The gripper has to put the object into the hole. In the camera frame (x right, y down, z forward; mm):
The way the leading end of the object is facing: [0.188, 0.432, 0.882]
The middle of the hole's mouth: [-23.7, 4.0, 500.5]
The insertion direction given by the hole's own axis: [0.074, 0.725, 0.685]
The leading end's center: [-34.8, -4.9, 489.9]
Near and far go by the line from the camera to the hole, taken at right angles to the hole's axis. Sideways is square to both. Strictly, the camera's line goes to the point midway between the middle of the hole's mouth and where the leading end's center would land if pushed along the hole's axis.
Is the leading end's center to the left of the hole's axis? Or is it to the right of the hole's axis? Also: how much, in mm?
10.2 mm left

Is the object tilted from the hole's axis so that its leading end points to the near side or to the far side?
far side

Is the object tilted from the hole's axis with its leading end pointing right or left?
right

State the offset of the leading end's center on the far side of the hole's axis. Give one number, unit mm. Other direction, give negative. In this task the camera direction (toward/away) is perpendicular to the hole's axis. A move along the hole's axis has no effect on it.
0.0
